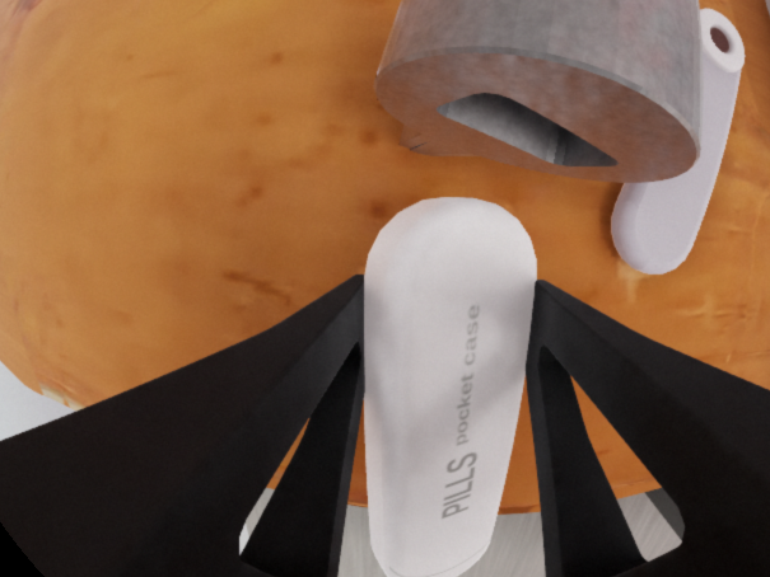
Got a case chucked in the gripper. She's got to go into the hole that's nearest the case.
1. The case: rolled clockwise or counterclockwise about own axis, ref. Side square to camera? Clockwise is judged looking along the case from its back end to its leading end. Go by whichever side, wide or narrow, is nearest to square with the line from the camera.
Clockwise
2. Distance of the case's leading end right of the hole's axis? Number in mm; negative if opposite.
-12
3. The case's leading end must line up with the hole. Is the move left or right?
Right
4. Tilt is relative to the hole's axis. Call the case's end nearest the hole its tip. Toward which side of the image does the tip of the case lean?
Left
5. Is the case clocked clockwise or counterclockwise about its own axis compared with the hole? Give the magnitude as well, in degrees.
Clockwise, 1°
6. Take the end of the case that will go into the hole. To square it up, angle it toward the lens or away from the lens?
Away from the lens
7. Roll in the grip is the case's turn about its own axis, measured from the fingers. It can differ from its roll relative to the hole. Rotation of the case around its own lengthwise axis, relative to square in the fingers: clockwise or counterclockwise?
Clockwise
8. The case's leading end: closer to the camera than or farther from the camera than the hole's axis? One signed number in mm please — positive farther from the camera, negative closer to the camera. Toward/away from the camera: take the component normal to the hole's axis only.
2
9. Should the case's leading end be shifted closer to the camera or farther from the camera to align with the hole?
Closer
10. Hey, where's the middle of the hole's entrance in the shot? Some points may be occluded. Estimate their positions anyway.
(533, 137)
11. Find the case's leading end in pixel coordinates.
(458, 197)
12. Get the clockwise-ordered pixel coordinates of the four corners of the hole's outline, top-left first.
(427, 109), (491, 88), (626, 166), (557, 166)
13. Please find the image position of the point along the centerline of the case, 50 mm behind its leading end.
(444, 416)
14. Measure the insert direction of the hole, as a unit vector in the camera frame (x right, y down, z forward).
[0.24, -0.97, 0.00]
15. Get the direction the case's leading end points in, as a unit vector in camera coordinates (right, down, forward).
[0.05, -1.00, -0.06]
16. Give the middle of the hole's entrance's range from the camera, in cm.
7.4 cm
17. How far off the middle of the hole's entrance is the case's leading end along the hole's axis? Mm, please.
15 mm
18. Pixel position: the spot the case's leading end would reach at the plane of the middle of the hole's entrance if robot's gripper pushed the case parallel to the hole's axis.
(475, 126)
